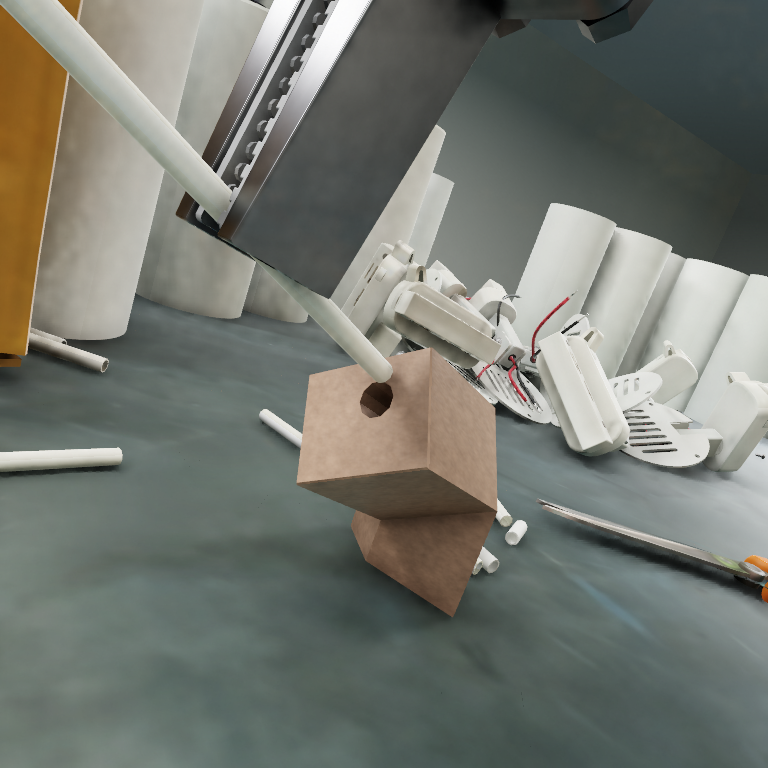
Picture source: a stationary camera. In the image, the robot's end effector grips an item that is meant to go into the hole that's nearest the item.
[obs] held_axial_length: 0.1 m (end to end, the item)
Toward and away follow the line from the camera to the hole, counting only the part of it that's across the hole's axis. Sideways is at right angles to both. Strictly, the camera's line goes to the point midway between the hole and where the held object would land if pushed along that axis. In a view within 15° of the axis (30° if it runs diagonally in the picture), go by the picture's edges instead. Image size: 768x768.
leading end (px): (383, 373)
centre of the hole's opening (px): (376, 399)
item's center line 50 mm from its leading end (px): (253, 236)
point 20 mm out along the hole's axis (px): (327, 364)
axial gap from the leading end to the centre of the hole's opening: 2.6 mm
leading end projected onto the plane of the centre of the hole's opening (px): (388, 377)
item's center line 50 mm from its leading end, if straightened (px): (235, 258)

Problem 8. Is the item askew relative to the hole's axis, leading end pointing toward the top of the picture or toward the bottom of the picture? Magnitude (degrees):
down, 5.5°
